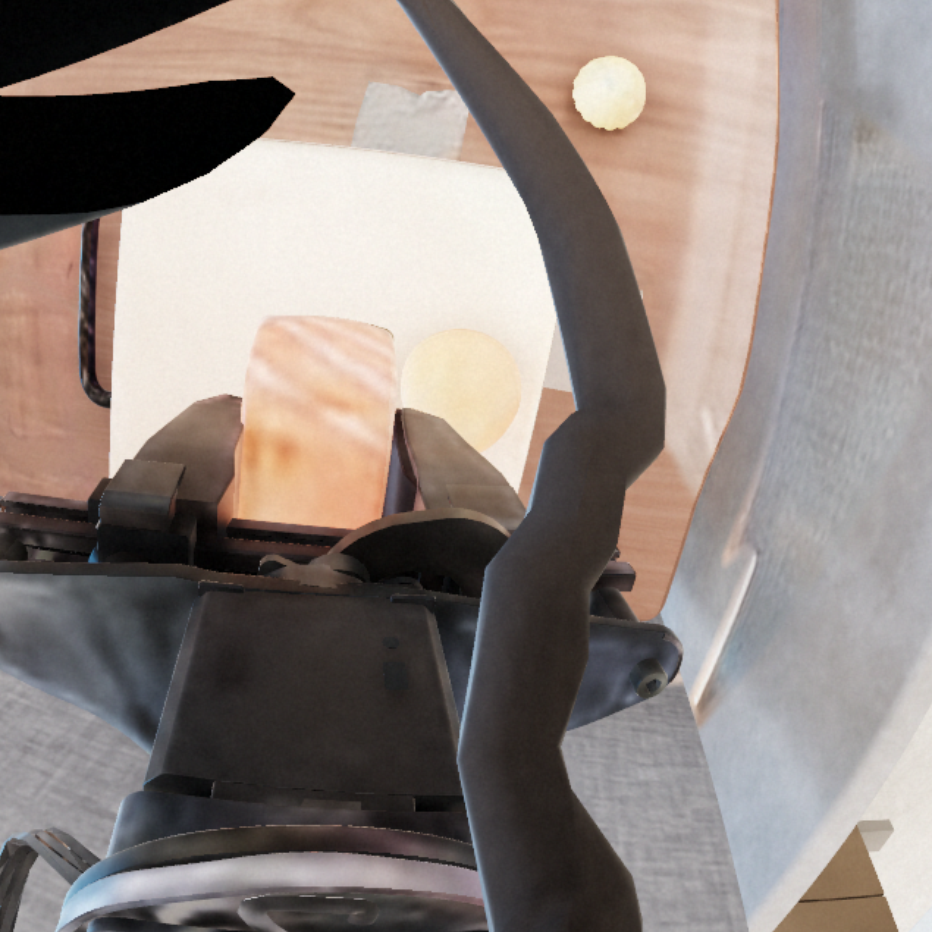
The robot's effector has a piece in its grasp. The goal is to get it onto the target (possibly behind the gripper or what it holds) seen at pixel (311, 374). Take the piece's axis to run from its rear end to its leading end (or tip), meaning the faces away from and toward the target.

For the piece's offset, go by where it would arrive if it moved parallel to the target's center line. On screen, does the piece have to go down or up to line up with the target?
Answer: Down

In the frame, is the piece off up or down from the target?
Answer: up

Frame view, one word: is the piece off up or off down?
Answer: up

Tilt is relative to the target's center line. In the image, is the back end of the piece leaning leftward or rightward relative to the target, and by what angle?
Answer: Rightward, 12.8°

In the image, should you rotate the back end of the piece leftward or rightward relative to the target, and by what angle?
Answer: Leftward, 12.8°

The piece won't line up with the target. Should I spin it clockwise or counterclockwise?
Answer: Spin it 2.5° clockwise.

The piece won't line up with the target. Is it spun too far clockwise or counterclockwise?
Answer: It's spun 2.5° too far counterclockwise.

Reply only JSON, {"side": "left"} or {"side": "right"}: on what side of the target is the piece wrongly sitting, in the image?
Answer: {"side": "right"}

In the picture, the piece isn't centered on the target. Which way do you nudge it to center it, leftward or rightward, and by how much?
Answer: Leftward, 19 mm

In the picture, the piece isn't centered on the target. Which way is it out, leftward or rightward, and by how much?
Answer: Rightward, 19 mm
